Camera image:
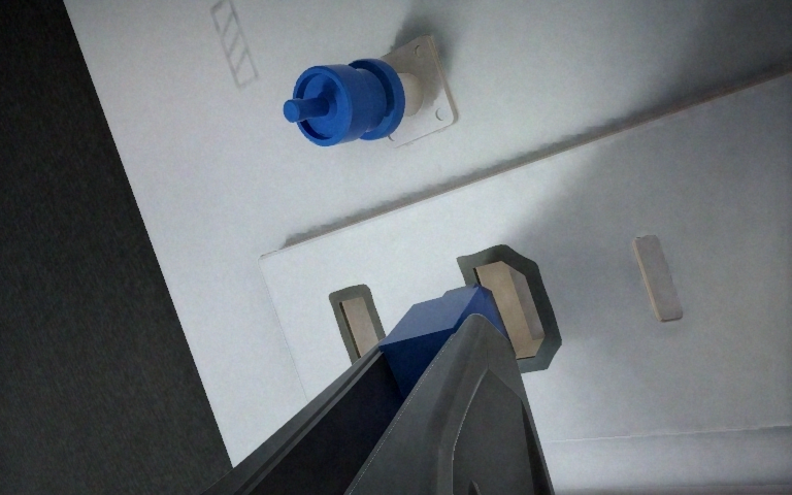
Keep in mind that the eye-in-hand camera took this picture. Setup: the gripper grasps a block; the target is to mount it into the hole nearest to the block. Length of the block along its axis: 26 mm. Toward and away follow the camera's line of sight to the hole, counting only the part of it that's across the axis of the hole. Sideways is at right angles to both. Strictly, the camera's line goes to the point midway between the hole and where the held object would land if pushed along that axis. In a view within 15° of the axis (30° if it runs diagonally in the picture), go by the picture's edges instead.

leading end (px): (482, 328)
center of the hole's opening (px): (511, 311)
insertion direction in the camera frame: [0.59, -0.24, 0.77]
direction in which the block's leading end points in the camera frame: [0.33, -0.31, 0.89]
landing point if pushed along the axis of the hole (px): (502, 315)
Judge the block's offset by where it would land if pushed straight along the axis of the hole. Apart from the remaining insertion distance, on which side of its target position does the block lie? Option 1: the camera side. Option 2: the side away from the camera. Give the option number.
2
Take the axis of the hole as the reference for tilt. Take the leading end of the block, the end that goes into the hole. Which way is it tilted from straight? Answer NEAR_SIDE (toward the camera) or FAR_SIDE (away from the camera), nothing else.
FAR_SIDE
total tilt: 17 degrees
